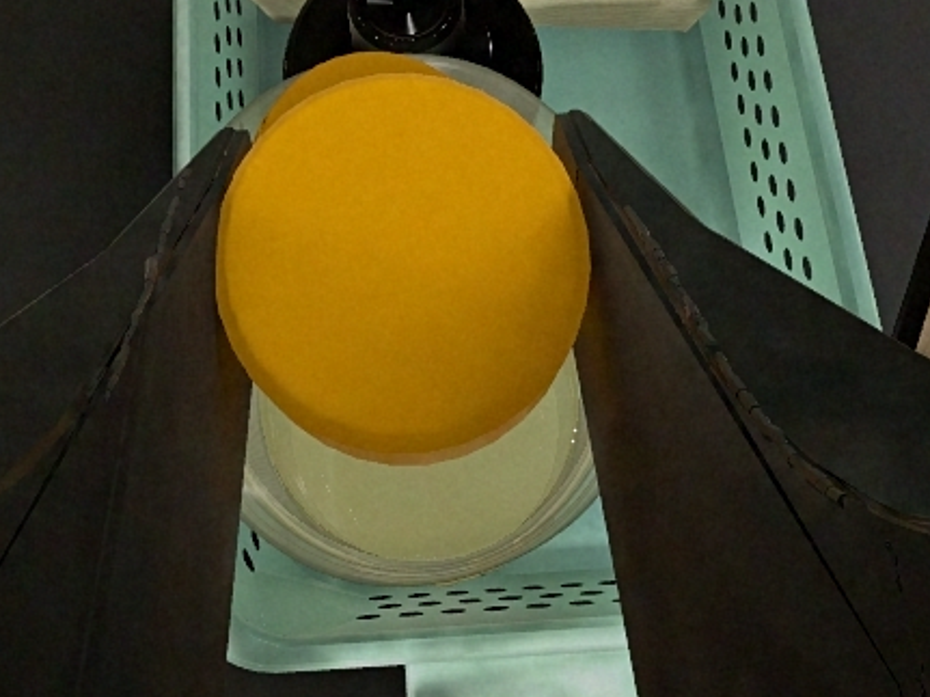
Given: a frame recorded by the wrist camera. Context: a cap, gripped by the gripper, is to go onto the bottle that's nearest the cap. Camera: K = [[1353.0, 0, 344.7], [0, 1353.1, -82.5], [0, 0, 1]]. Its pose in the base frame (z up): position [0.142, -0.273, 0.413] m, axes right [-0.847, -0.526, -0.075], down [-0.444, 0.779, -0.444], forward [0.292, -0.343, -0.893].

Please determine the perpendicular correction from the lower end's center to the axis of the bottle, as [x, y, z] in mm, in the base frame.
[12.5, -12.4, 0.0]
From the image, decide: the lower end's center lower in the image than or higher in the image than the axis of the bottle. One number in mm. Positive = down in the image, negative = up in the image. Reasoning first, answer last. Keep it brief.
Lower end at (404, 282), bottle at (371, 161)
Gap along the axis ≈ 17.8 mm
Pushed straight on, it lands at (410, 316)
Its miss has a component of 155.0 px down in the image
Scale that way ≈ 9.05 px/mm
Offset = 155.0 / 9.05 = 17.1 mm
So: 17.1
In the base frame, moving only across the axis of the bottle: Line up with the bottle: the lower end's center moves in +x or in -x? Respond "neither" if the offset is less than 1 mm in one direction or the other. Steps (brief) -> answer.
Move right ≈ -4.1 mm, along [-0.85, -0.53, 0.00]
Move down in the image ≈ -17.1 mm, along [-0.53, 0.85, 0.00]
x: -4.1 × -0.85 + -17.1 × -0.53 = 12.5 mm
So: +x
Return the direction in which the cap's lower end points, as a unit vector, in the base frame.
[0.01, -0.01, -1.00]
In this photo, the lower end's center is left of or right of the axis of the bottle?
right
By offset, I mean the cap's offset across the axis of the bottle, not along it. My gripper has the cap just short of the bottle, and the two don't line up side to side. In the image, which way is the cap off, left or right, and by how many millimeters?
Right, 4.1 mm
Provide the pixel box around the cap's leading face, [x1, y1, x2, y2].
[235, 118, 576, 465]
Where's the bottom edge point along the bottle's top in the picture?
(372, 284)
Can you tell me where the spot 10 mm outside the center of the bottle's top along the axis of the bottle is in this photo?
(366, 135)
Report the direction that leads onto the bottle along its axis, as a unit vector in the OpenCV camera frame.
[0.07, 0.44, 0.89]
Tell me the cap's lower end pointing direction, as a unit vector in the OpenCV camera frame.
[0.07, 0.44, 0.90]
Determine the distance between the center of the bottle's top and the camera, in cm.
15.6 cm
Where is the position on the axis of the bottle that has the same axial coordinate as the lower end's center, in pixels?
(361, 112)
